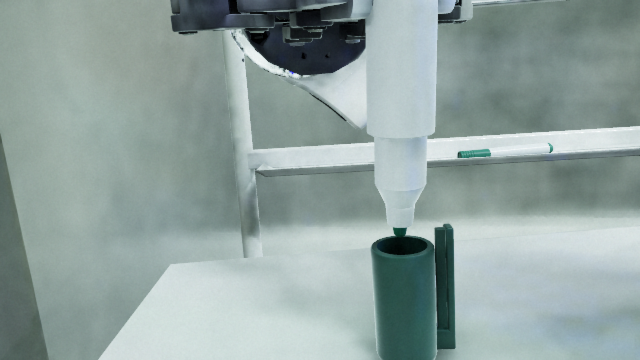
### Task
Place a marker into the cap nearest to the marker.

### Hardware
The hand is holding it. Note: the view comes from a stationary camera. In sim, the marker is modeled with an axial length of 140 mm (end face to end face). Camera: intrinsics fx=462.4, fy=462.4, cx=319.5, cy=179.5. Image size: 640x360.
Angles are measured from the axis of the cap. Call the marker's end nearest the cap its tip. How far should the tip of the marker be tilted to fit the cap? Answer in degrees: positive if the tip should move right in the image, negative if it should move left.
+2°
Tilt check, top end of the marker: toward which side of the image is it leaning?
Right
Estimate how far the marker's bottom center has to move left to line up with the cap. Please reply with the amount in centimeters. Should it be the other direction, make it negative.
0.0
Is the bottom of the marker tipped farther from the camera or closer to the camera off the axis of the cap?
farther
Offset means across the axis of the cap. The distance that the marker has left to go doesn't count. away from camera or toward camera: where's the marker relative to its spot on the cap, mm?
away from camera, 2 mm
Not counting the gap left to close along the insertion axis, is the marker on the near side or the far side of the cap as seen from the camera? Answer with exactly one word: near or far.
far
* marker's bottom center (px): [399, 236]
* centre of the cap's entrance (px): [401, 245]
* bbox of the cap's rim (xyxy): [376, 237, 427, 255]
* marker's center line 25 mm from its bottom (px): [400, 150]
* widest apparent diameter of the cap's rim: 51 px
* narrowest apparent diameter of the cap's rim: 18 px
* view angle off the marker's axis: 65 degrees
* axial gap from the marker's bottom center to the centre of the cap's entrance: 0.2 cm
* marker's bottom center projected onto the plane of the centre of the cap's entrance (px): [400, 243]
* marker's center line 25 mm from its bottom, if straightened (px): [397, 148]
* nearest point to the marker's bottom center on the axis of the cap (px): [401, 238]
